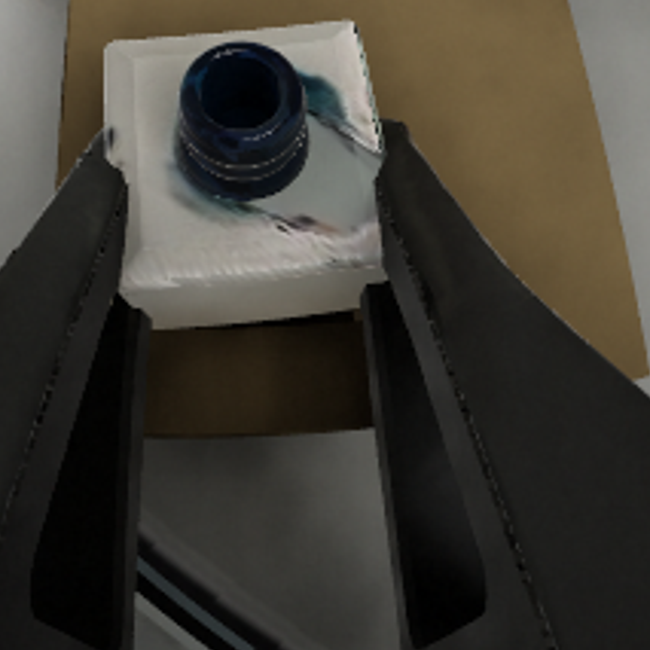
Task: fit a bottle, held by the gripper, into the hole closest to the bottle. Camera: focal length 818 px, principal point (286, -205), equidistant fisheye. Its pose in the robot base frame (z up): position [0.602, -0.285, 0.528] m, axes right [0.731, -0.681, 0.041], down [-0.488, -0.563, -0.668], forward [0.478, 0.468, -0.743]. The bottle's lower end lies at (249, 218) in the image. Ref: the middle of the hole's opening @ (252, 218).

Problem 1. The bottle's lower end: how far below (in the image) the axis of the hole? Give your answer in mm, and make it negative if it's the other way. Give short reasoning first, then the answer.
Lower end at (249, 218), hole at (252, 218)
Gap along the axis ≈ 1.6 mm
Pushed straight in, it lands at (249, 220)
Its miss has a component of 2.0 px toward the bottom of the picture
Scale that way ≈ 6.87 px/mm
Offset = 2.0 / 6.87 = 0.3 mm
Answer: +0.3
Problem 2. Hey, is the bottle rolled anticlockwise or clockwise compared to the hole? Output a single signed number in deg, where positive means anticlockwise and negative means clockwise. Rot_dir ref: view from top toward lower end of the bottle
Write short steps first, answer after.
Across its lower end, its midline runs from (139, 227) to (358, 204)
Matched to the hole, that would run from (139, 220) to (359, 211)
So it's rolled about 4° anticlockwise
Answer: +4
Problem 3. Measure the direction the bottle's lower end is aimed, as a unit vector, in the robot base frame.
[-0.04, -0.07, -1.00]
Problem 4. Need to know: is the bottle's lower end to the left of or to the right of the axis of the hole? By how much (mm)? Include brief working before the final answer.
Lower end at (249, 218), hole at (252, 218)
Gap along the axis ≈ 1.6 mm
Pushed straight in, it lands at (249, 220)
Its miss has a component of 3.3 px to the left
Scale that way ≈ 7.35 px/mm
Offset = 3.3 / 7.35 = 0.4 mm
Answer: 0.4 mm left
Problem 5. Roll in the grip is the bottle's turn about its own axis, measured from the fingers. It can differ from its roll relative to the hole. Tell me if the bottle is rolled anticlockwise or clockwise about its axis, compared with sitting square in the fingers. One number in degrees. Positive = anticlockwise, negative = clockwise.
+6
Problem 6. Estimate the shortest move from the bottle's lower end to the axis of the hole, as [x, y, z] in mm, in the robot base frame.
[0.5, -0.1, 0.0]
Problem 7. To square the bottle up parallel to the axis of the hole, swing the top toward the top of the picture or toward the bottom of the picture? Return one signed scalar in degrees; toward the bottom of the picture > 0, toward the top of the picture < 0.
+5
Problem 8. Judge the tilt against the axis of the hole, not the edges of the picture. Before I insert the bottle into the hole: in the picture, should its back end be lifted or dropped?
Dropped
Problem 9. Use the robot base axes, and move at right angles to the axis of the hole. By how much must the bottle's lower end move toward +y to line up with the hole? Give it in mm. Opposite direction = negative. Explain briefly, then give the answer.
Move to the right ≈ 0.4 mm, along [0.73, -0.68, 0.00]
Move toward the bottom of the picture ≈ -0.3 mm, along [-0.68, -0.73, 0.00]
y: 0.4 × -0.68 + -0.3 × -0.73 = -0.1 mm
Answer: -0.1
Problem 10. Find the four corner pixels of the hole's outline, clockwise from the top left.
(139, 117), (355, 110), (376, 319), (139, 329)
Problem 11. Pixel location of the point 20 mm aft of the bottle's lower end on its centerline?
(245, 168)
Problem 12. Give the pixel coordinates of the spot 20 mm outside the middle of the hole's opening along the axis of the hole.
(253, 183)
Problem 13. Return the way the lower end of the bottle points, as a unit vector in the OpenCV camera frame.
[-0.02, 0.73, 0.69]
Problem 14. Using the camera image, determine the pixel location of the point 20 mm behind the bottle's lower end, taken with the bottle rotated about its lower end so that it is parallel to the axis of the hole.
(249, 181)
